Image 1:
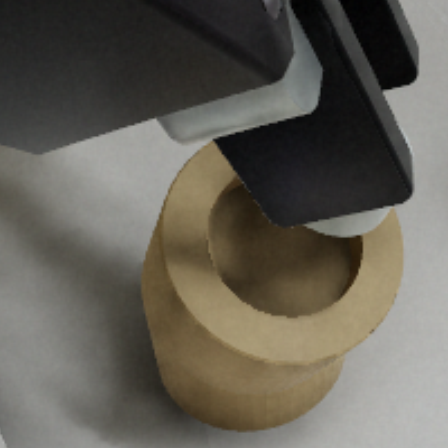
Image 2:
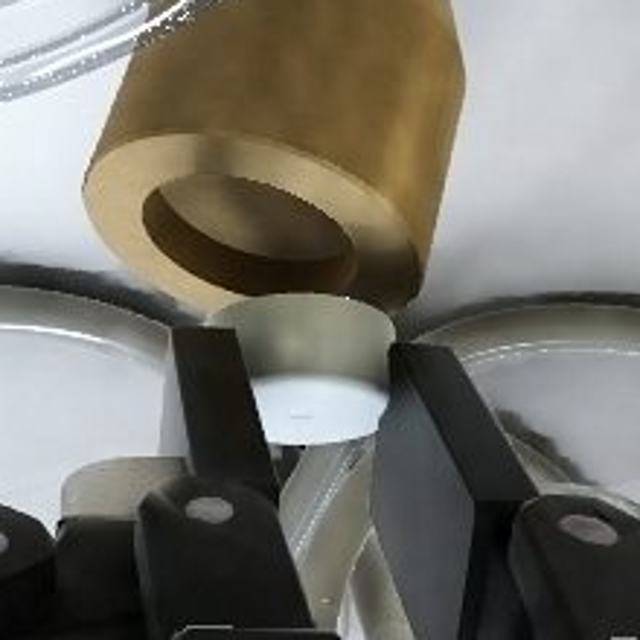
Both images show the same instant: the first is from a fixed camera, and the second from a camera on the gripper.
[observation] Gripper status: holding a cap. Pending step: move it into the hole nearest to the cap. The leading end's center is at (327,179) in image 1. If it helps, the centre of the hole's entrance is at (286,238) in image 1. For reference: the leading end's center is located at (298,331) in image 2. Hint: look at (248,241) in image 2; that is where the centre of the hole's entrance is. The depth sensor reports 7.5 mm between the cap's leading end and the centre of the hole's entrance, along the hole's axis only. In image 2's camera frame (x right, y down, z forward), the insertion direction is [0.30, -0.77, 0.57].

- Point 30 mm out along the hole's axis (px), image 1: (343,165)
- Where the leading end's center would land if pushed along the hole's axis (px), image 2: (313,276)

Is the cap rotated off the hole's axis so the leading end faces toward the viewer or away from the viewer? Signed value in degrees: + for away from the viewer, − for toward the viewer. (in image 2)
-4

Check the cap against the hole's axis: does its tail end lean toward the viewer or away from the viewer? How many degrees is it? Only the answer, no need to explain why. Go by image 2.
4 deg away
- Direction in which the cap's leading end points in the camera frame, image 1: [-0.43, 0.51, 0.75]

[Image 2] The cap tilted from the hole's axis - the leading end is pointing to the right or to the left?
Left
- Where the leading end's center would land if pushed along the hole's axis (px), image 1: (313,196)
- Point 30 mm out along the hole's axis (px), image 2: (176,476)

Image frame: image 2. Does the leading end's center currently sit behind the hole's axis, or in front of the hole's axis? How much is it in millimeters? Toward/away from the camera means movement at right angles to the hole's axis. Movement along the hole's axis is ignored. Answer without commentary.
3.4 mm behind

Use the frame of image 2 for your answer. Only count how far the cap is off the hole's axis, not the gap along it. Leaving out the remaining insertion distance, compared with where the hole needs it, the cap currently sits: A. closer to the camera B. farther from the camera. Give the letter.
B

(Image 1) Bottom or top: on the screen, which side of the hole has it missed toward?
top

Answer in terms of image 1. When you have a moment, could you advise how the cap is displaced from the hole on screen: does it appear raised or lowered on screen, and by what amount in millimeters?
Raised, 8.0 mm
